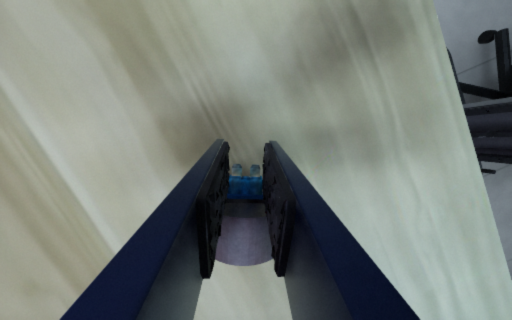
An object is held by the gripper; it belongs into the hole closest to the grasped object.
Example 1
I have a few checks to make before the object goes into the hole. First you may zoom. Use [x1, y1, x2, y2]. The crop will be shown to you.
[180, 120, 280, 220]
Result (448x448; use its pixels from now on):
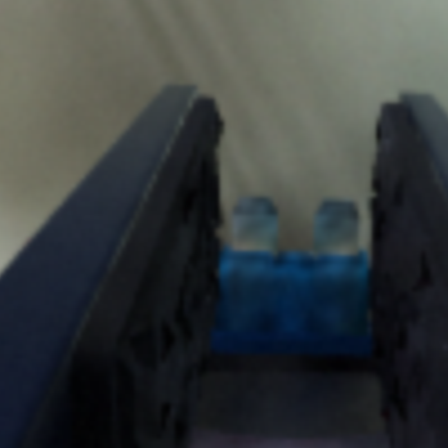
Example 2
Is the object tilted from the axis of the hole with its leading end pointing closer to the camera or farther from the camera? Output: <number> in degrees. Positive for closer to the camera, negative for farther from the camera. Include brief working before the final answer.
If it were straight, the object would be seen about 71° from end-on
It's seen about 57° from end-on
Its rear end leans 71 - 57 = 14° closer to the camera, so its leading end points farther from the camera
Final answer: -14
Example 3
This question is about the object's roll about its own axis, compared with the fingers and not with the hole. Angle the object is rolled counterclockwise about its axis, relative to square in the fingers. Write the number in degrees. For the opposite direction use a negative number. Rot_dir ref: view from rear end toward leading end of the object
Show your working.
Across its leading end, its midline runs from [213, 340] to [370, 344]
Square in the fingers, that would run from [213, 341] to [370, 343]
So it's rolled about 1° clockwise
Final answer: -1
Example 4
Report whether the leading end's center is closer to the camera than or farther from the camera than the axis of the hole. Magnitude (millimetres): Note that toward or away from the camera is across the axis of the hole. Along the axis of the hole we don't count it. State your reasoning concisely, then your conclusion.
Leading end at [292, 342], hole at [293, 355]
Gap along the axis ≈ 1.7 mm
Pushed straight in, it lands at [292, 356]
Its miss has a component of 0.2 px closer to the camera
Scale that way ≈ 2.9 px/mm
Offset = 0.2 / 2.9 = 0.1 mm
Final answer: closer, 0.1 mm
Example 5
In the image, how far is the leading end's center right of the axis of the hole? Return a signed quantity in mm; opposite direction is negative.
-0.2
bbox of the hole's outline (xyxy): [184, 339, 401, 374]
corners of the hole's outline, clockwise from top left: [196, 339], [389, 342], [401, 374], [184, 371]
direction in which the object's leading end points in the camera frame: [-0.05, 0.93, 0.36]
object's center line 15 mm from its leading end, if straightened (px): [296, 219]
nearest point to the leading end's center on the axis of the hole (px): [294, 342]
